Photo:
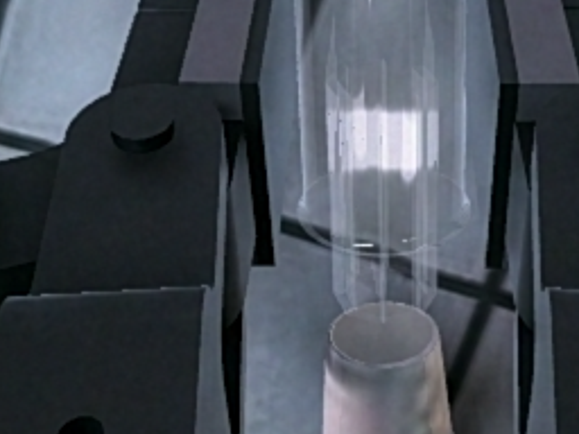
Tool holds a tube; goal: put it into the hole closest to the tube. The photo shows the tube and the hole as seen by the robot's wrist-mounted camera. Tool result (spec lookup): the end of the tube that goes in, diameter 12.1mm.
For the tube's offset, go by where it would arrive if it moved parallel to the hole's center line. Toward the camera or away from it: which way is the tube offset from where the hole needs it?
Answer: Toward
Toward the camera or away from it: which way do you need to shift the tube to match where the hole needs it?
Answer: Away
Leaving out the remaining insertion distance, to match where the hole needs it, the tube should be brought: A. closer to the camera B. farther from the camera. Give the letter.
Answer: B
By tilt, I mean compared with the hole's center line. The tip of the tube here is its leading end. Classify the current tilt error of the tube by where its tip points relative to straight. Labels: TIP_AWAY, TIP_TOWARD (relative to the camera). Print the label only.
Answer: TIP_AWAY
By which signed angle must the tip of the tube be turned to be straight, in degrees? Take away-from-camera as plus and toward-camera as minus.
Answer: -2°
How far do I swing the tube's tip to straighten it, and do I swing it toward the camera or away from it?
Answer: 2°, toward the camera
